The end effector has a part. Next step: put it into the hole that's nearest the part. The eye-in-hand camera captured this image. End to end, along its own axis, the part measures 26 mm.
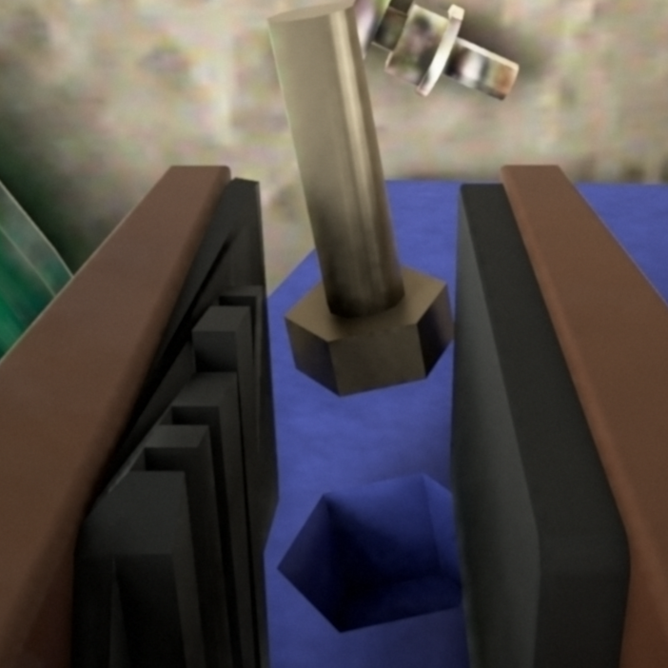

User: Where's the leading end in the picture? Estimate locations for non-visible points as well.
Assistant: (376, 351)
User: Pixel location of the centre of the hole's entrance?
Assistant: (385, 545)
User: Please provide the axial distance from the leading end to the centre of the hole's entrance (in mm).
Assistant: 19.7 mm
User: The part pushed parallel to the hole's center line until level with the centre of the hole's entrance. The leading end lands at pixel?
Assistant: (414, 545)
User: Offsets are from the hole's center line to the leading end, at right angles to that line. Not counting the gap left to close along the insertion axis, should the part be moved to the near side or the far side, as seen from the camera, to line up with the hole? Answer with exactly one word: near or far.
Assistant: far
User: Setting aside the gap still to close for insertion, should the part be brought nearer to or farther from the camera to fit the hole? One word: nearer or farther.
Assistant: farther
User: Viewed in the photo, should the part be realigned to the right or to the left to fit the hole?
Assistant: Left
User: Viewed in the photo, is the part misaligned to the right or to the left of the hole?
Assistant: Right
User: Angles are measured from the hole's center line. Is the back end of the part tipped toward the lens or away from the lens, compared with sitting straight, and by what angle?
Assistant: Away from the lens, 4°
